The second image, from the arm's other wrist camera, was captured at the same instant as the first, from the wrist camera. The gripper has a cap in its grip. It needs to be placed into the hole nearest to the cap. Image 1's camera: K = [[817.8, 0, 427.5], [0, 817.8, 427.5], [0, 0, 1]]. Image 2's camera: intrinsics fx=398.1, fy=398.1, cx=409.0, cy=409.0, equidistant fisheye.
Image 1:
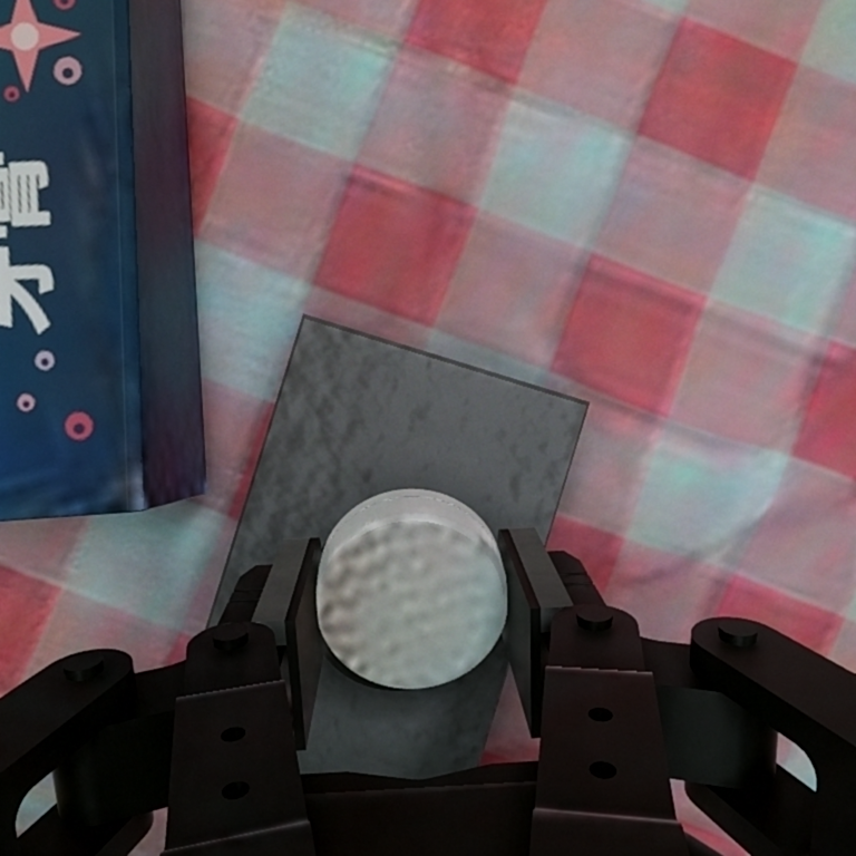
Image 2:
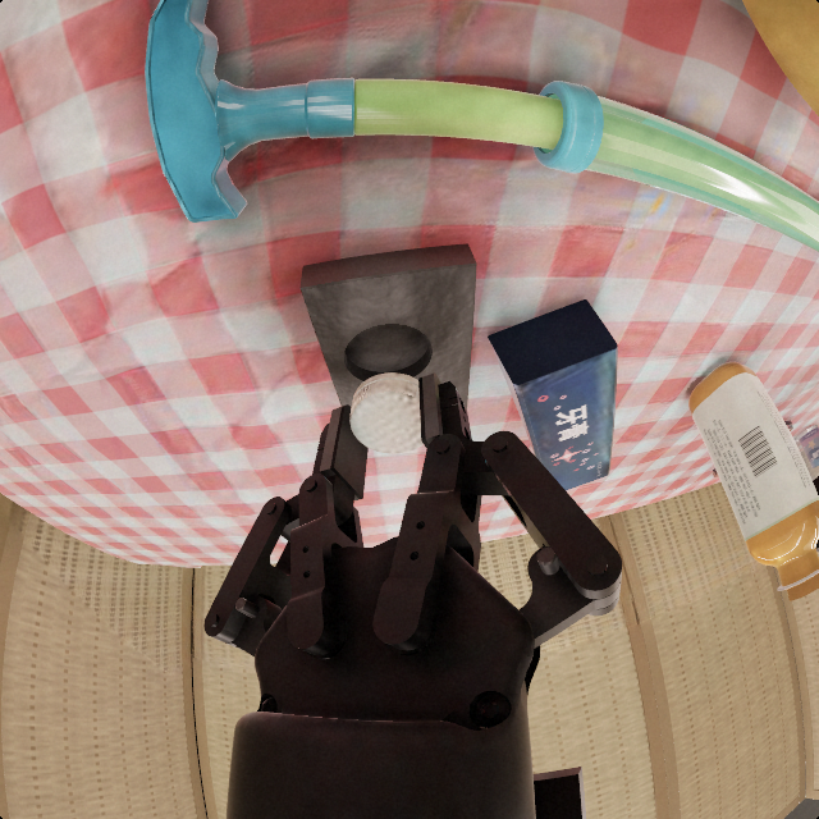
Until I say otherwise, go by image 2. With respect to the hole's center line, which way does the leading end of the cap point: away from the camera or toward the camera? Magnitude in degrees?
Away, 14.8°

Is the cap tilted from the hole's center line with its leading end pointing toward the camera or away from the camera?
Away

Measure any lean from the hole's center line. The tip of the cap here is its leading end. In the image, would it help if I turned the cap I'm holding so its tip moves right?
No

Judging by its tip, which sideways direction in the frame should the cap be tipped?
Left

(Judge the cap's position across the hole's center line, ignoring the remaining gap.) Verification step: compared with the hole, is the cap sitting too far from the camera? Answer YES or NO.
YES

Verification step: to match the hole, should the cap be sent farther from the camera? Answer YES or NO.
NO
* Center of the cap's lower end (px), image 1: (411, 574)
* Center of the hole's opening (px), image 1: (395, 599)
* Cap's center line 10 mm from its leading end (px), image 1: (412, 597)
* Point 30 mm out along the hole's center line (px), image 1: (391, 632)
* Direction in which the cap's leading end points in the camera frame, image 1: [-0.04, -0.27, 0.96]
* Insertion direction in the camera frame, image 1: [-0.01, 0.01, 1.00]
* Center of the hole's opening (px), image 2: (388, 356)
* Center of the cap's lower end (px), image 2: (393, 405)
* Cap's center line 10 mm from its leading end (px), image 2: (392, 421)
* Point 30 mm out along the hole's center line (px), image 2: (395, 411)
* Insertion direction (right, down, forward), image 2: [-0.12, -0.82, 0.57]
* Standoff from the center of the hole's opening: 20 mm
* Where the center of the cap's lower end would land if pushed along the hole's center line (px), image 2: (389, 370)
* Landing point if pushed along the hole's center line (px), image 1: (412, 558)

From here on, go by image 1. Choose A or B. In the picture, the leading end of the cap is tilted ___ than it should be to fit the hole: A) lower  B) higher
B
